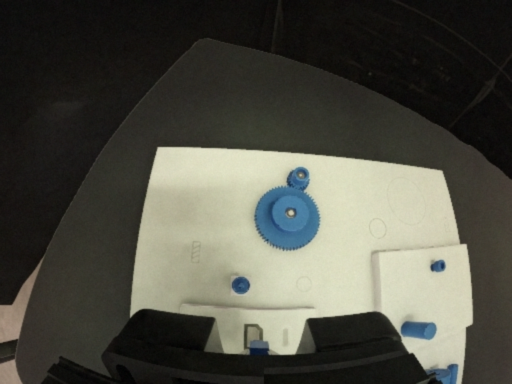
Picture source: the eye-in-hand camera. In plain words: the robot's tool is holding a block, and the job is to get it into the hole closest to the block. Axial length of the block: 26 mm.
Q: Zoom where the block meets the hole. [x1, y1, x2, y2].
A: [190, 284, 290, 384]
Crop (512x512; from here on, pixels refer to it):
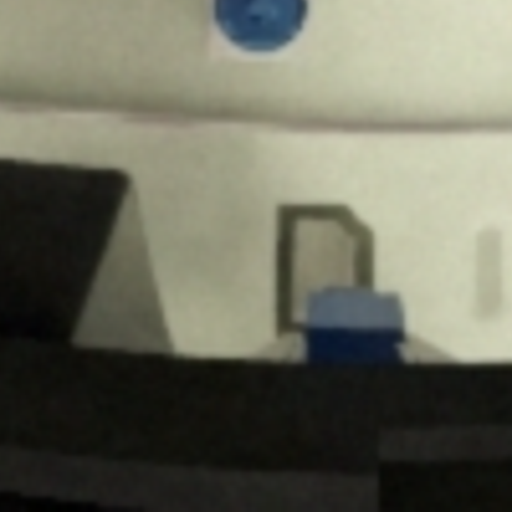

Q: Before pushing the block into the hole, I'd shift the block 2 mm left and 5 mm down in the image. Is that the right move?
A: Not yet. That move goes the wrong way. Swing the block's rear end 5 deg right and 4 deg up in the image, pivoting on its leading end. Move the block 2 mm left and 5 mm up in the image. Then push it straight in.

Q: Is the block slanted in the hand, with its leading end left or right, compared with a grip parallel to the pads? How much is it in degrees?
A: 0 deg
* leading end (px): (350, 339)
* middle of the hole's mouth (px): (324, 272)
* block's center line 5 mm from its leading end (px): (350, 350)
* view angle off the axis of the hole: 12 deg
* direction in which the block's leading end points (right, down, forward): [0.01, 0.34, 0.94]

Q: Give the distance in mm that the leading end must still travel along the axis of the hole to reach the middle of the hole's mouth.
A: Can't tell exactly from nearly end-on: probably 12 to 34 mm. A look from the side would help.
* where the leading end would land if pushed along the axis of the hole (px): (337, 302)
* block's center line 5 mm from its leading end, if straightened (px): (353, 348)
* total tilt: 6 deg
